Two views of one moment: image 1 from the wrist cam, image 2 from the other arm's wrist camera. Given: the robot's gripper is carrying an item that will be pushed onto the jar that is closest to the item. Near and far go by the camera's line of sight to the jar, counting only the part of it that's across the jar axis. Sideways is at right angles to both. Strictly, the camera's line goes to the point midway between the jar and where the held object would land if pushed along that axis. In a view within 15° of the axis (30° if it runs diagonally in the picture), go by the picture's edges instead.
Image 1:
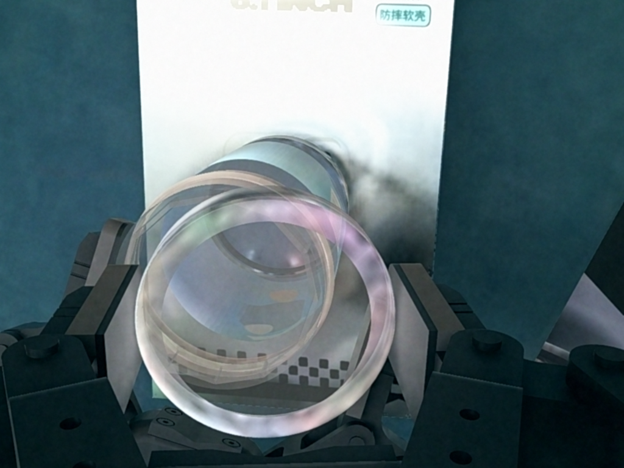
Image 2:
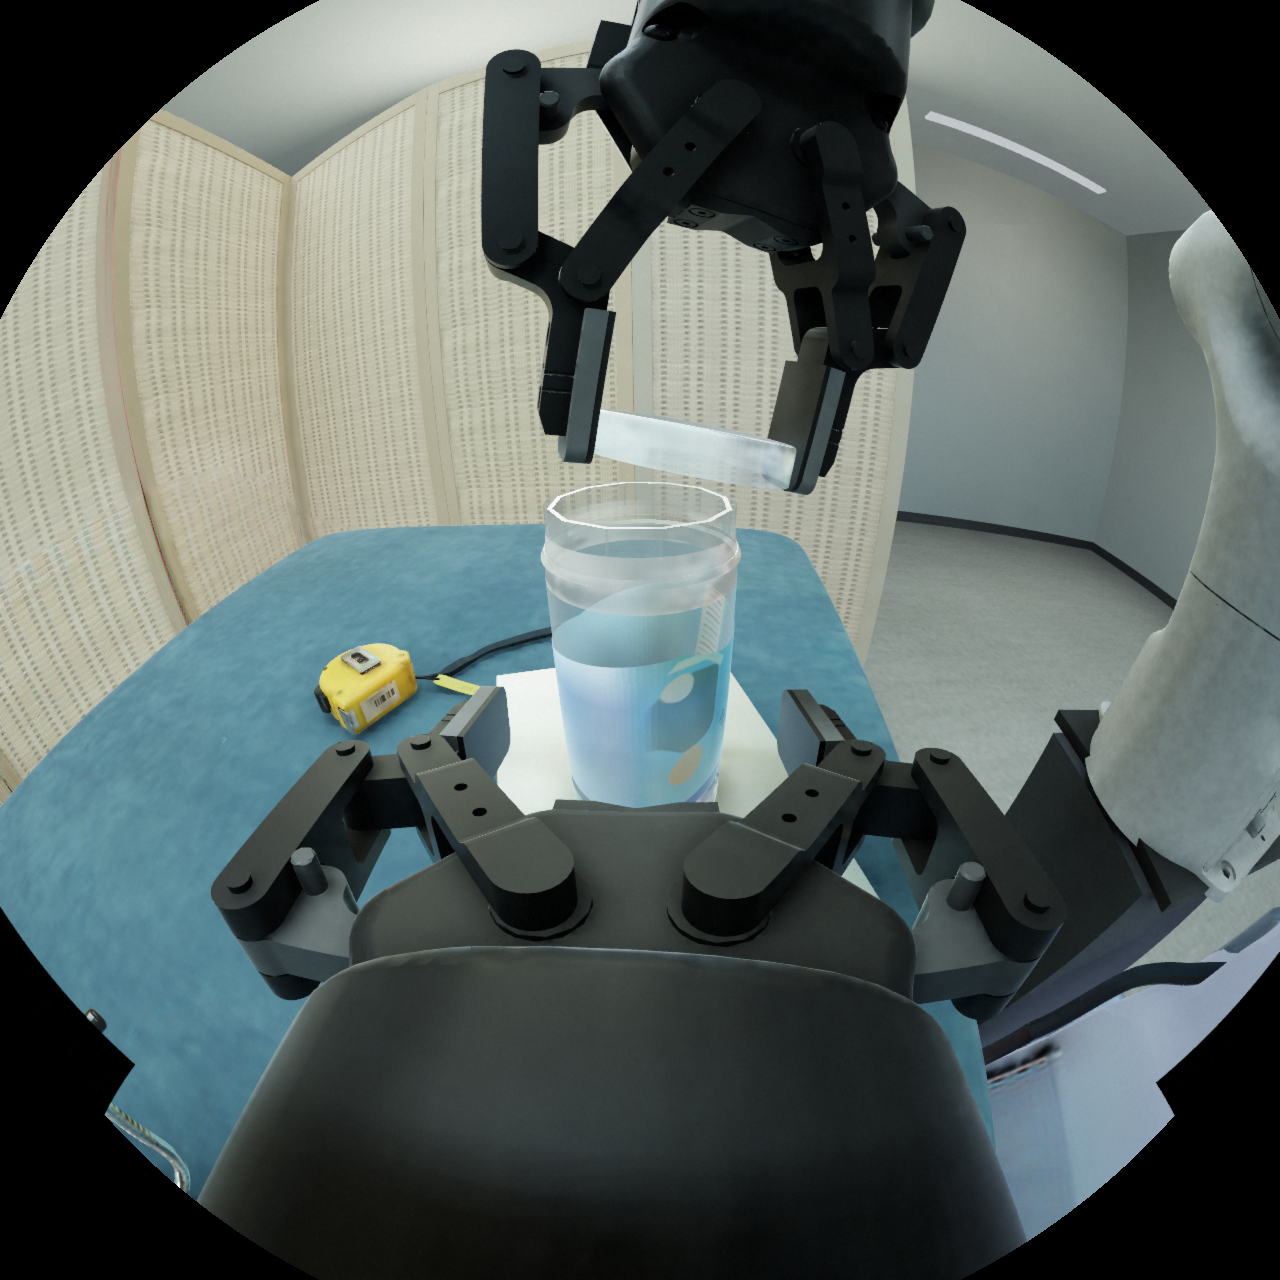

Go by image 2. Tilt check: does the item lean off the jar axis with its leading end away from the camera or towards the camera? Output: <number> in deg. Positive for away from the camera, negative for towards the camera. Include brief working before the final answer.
If it were straight, the item would be seen about 80° from end-on
It's seen about 84° from end-on
Its back end leans 84 - 80 = 4° away from the camera, so its leading end points towards the camera
Final answer: -4
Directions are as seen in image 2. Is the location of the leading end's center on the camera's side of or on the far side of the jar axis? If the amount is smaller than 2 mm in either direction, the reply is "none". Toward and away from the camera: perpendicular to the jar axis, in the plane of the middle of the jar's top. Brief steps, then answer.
Image 2: leading end at (688, 462), jar at (639, 500)
Image 1: leading end at (267, 305), jar at (216, 290)
Let g be the gap along the axis, d the offset away from image 2's camera, and s the offset to the right in image 2
s ≈ 13.2 mm
In image 2 it looks 10.4 mm out along the axis: 0.97 g + 0.25 d - 0.01 s = 10.4
In image 1 it looks -3.5 mm out along the axis: 0.41 g - 0.87 d - 0.26 s = -3.5
Solving: g = 9.7 mm, d = 4.6 mm
Final answer: Far side
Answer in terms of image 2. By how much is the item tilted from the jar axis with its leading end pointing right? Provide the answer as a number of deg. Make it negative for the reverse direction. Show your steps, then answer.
Leading end at (688, 462)
10 mm back along its center line: (694, 427)
If it were straight, that would be at (688, 426)
The difference has a component of 6.4 px right
At about 3.76 px/mm, that's 6.4 / 3.76 = 1.7 mm
Its back end leans asin(1.7 / 10) = 10° that way, so its leading end points left
Final answer: -10
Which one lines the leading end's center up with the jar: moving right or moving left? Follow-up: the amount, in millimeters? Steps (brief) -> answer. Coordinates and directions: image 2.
Leading end at (688, 462), jar at (639, 500)
Gap along the axis ≈ 9.7 mm
Pushed straight on, it lands at (687, 497)
Its miss has a component of 48.5 px right
Scale that way ≈ 3.68 px/mm
Offset = 48.5 / 3.68 = 13.2 mm
Final answer: 13.2 mm left
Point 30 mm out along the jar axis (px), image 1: (181, 341)
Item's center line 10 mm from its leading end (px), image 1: (268, 322)
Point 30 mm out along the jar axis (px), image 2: (637, 389)
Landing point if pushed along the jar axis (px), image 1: (273, 290)
